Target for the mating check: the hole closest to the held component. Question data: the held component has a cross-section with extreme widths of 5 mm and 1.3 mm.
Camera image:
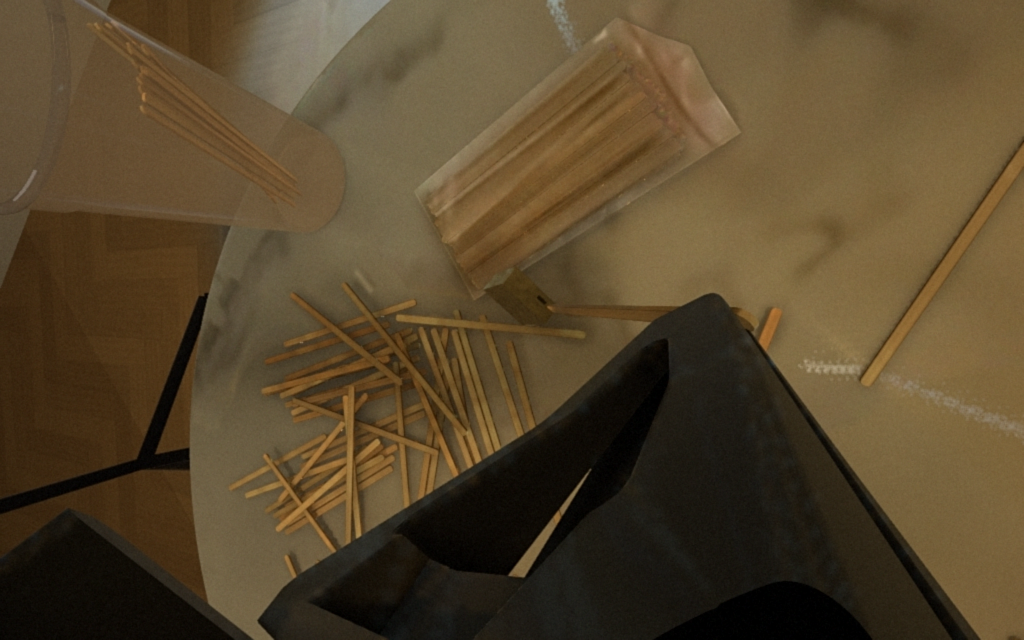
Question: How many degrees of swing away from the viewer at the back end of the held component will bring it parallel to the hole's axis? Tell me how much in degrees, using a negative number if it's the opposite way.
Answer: 13

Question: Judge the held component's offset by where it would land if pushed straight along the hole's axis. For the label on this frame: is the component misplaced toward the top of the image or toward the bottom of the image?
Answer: Bottom

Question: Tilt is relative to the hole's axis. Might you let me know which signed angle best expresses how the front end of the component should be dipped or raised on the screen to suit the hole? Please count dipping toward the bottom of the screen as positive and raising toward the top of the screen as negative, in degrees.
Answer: +2°
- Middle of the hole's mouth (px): (541, 300)
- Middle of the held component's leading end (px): (550, 308)
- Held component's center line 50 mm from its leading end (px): (585, 310)
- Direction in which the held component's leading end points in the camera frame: [-0.16, -0.04, 0.99]
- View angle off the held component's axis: 14 deg
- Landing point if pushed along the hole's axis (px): (541, 309)
